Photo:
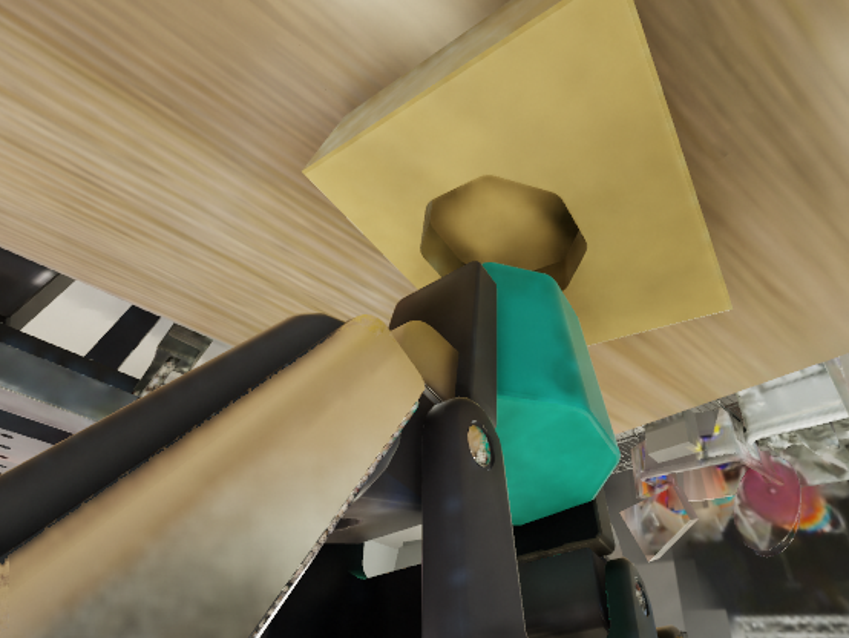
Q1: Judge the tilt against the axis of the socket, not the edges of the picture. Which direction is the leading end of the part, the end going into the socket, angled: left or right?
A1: left

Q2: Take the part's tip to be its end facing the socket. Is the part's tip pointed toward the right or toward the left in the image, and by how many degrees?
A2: Toward the left, 6.0°

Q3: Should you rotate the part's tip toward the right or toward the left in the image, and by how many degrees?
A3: Toward the right, 6.0°

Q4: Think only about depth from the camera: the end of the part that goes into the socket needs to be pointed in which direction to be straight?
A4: Toward the camera

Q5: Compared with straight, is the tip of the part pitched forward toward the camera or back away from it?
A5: The tip is pitched back away from the camera.

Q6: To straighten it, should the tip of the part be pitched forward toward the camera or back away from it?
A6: The tip should be pitched forward toward the camera.

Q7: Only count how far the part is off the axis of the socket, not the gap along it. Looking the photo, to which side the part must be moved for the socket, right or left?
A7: Left

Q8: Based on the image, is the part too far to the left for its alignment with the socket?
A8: No

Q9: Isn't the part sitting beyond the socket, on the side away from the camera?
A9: Yes

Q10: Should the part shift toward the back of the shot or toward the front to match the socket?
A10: Toward the front

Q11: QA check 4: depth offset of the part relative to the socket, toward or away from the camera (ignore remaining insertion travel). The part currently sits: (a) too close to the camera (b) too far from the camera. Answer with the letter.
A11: b
